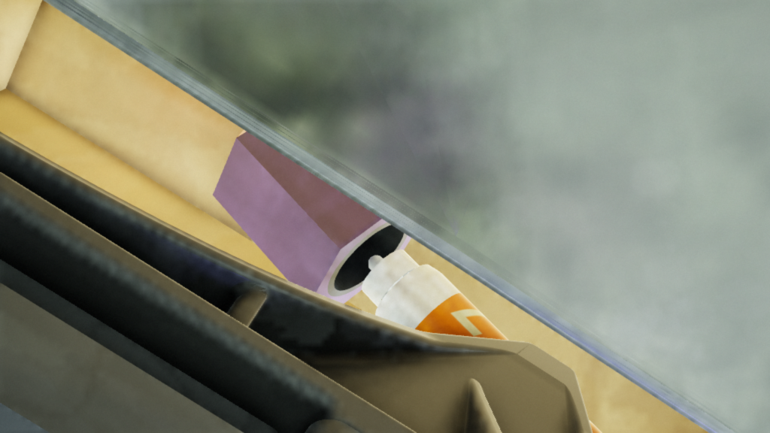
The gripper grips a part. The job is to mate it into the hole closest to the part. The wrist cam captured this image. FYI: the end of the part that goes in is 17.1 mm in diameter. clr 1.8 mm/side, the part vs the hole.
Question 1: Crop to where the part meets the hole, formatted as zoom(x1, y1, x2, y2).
zoom(260, 160, 460, 360)
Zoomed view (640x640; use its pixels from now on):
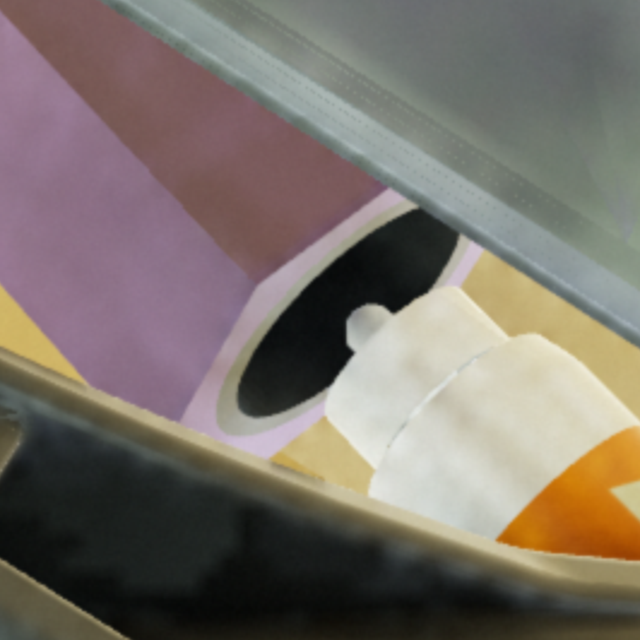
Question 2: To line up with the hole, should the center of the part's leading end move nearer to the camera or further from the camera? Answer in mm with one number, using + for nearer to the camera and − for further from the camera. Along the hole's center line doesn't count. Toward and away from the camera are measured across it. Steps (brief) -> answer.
Leading end at x=354, y=312, hole at x=351, y=311
Gap along the axis ≈ 2.0 mm
Pushed straight in, it lands at x=335, y=293
Its miss has a component of 24.3 px nearer to the camera
Scale that way ≈ 4.64 px/mm
Offset = 24.3 / 4.64 = 5.2 mm
So: -5.2
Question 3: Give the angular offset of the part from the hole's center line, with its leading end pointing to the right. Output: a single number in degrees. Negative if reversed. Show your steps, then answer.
Leading end at x=354, y=312
20 mm back along its center line: x=555, y=520
If it were straight, that would be at x=553, y=523
The difference has a component of 4.0 px to the right
At about 15.27 px/mm, that's 4.0 / 15.27 = 0.3 mm
Its rear end leans asin(0.3 / 20) = 1° that way, so its leading end points to the left
So: -1
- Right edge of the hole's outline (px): x=458, y=210
